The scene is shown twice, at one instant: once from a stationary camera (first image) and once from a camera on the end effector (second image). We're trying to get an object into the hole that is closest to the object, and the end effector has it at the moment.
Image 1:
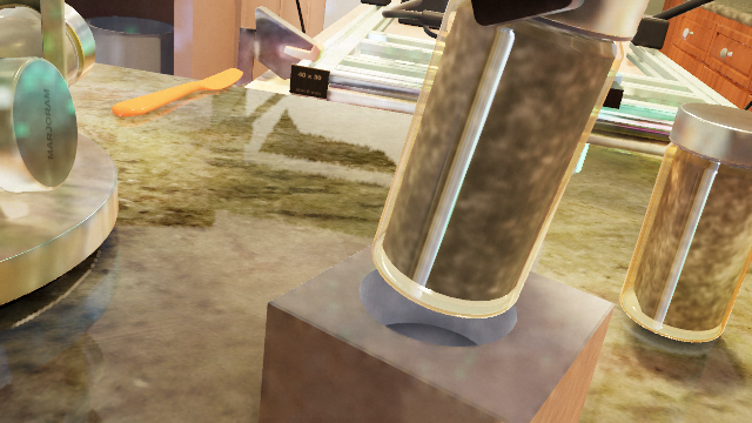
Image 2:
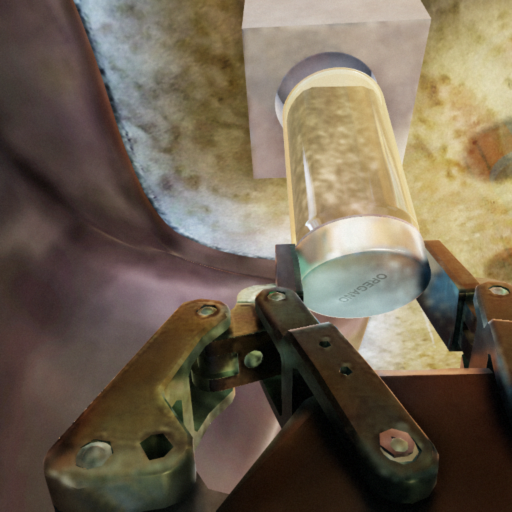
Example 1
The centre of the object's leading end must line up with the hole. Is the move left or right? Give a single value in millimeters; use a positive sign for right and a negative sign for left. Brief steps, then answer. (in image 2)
Leading end at (332, 109), hole at (326, 102)
Gap along the axis ≈ 7.0 mm
Pushed straight in, it lands at (330, 100)
Its miss has a component of 4.6 px right
Scale that way ≈ 2.27 px/mm
Offset = 4.6 / 2.27 = 2.0 mm
Final answer: -2.0

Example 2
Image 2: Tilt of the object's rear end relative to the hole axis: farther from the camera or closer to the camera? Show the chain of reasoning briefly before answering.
If it were straight, the object would be seen about 30° from end-on
It's seen about 39° from end-on
Its rear end leans 39 - 30 = 9° farther from the camera, so its leading end points closer to the camera
Final answer: farther

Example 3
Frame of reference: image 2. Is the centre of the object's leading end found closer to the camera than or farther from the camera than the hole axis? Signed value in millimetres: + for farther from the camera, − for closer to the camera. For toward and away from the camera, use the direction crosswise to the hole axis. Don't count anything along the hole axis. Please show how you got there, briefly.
Image 2: leading end at (332, 109), hole at (326, 102)
Image 1: leading end at (442, 275), hole at (437, 299)
Let g be the gap along the axis, d the offset away from image 2's camera, and s the offset to the right in image 2
s ≈ 2.0 mm
In image 2 it looks 3.1 mm out along the axis: 0.49 g + 0.87 d - 0.01 s = 3.1
In image 1 it looks 7.1 mm out along the axis: 0.87 g - 0.11 d + 0.49 s = 7.1
Solving: g = 7.0 mm, d = -0.4 mm
Final answer: -0.4

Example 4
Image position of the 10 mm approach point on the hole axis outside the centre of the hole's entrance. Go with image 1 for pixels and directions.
(443, 269)

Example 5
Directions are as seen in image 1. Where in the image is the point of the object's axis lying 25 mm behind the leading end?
(470, 200)

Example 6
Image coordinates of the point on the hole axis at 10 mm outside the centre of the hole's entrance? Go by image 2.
(328, 114)

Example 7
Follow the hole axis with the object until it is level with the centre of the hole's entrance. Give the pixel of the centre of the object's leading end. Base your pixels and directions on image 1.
(438, 296)

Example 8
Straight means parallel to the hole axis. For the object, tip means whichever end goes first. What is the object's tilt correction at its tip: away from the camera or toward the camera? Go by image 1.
The tip needs 2° toward the camera.
